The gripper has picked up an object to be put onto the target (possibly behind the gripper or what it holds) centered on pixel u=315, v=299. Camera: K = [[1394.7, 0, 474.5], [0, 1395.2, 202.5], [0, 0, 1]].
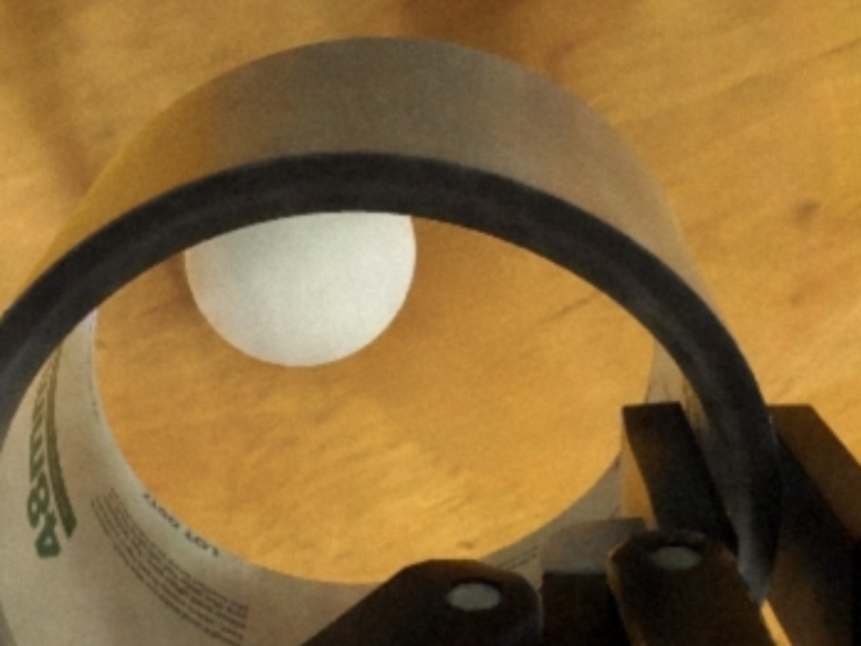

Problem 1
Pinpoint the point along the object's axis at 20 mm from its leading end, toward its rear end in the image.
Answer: [363, 416]
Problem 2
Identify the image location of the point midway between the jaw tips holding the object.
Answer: [715, 474]
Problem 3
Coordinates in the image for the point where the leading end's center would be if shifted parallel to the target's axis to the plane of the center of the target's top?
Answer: [337, 253]
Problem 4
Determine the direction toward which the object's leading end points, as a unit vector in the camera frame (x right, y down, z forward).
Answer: [-0.02, -0.34, 0.94]
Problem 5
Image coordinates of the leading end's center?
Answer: [370, 346]
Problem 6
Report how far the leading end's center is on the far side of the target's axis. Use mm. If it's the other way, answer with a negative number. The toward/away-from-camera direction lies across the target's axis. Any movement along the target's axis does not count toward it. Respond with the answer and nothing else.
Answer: -6.5
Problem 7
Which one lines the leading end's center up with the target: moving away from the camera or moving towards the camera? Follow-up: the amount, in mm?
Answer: 6.5 mm away
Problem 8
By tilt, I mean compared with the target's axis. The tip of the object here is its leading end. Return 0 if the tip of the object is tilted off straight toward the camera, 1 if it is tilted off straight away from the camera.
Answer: 1
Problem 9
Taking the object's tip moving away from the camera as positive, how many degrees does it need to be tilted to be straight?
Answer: -5°
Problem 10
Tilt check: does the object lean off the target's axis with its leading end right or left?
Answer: Right
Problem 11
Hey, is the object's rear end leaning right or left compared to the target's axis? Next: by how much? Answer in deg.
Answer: 11° left
